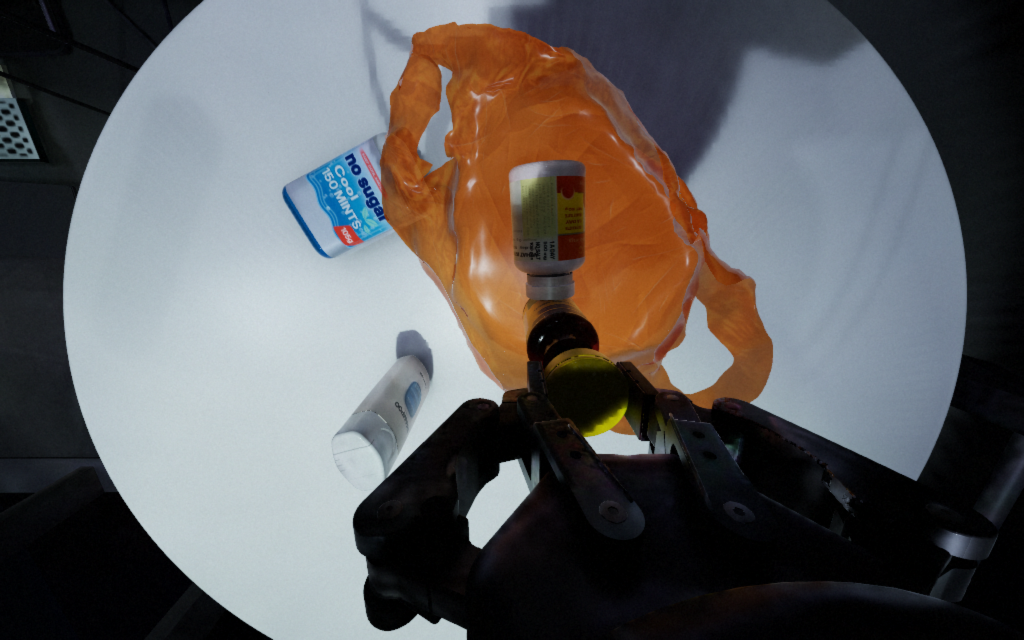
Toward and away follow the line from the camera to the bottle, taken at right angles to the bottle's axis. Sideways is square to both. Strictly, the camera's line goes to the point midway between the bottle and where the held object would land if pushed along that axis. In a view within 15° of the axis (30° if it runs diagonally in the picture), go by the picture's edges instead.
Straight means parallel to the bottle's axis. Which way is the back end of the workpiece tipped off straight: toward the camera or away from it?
The back end is tipped toward the camera.
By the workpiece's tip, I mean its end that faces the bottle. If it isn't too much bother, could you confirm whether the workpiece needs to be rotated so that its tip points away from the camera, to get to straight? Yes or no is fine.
No
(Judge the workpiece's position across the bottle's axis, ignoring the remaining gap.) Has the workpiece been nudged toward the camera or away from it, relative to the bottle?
Toward it
